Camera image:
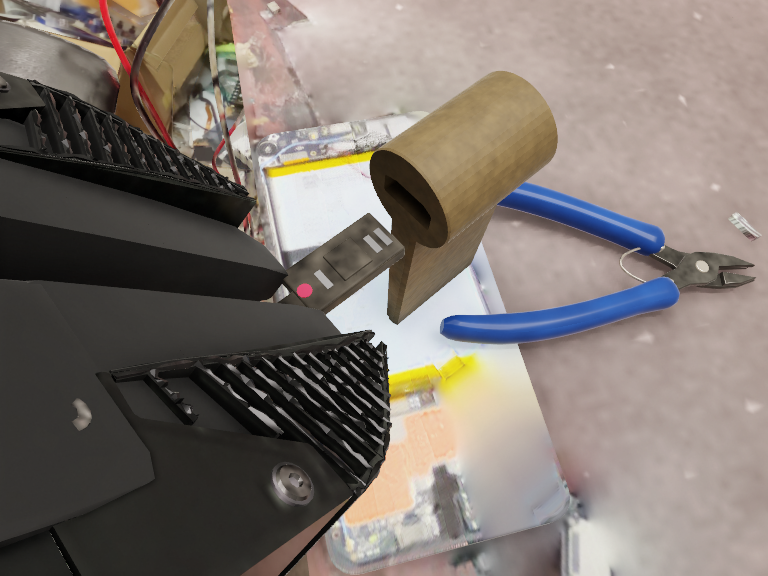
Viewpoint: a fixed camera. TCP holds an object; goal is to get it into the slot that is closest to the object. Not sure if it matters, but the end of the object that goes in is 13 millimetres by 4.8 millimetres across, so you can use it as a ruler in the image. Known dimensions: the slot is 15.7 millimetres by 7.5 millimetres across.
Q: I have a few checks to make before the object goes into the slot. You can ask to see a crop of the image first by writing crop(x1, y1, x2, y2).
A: crop(250, 100, 500, 350)
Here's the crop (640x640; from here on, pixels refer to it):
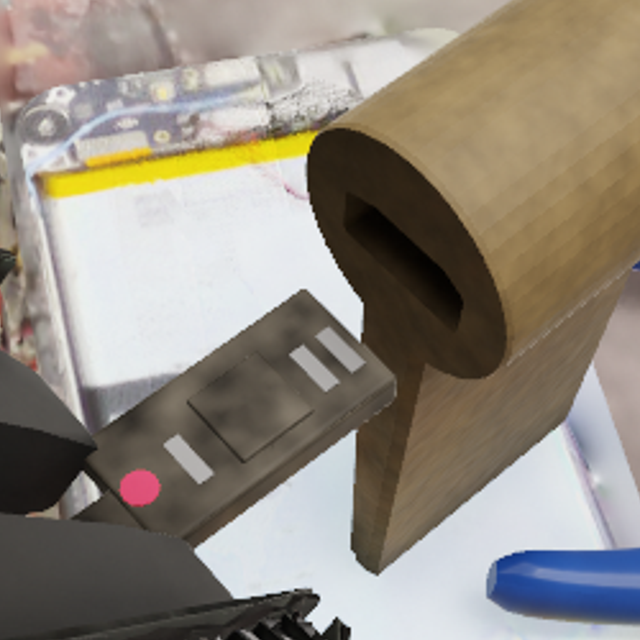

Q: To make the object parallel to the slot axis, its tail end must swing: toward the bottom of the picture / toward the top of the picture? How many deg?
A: Down, 1 deg

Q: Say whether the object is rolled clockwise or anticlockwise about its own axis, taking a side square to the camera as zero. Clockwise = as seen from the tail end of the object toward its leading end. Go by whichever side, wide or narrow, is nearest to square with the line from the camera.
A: Anticlockwise

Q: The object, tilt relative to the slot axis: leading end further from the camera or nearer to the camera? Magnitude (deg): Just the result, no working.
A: Nearer, 1 deg

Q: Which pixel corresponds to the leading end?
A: (351, 341)

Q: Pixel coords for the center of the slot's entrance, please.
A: (402, 258)

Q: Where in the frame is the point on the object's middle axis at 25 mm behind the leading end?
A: (129, 501)

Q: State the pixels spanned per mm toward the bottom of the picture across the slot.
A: 10.9

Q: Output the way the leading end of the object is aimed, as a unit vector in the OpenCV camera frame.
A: [0.76, -0.58, 0.30]

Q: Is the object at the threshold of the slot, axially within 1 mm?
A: No

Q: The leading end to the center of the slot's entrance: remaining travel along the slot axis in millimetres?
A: 8.7 mm

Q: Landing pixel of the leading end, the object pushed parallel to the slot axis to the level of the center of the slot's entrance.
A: (421, 288)

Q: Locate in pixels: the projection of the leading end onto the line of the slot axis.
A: (331, 310)
